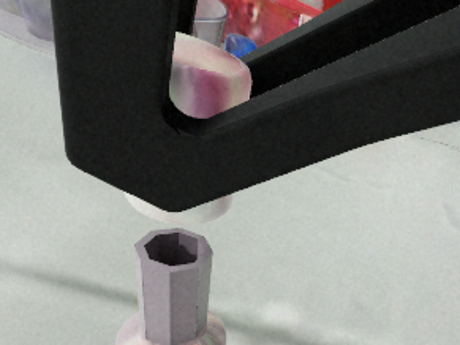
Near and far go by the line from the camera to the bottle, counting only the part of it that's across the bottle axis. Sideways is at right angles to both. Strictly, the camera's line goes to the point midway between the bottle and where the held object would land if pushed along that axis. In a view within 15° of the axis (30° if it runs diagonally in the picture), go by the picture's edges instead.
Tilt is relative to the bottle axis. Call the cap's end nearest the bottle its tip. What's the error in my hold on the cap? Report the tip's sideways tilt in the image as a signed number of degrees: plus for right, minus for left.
-2°
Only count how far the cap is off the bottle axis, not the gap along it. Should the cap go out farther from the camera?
No
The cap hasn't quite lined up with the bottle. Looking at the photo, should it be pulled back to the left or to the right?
It should be pulled back to the left.
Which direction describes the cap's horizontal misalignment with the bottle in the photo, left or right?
Right
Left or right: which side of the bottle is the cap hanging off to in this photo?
right
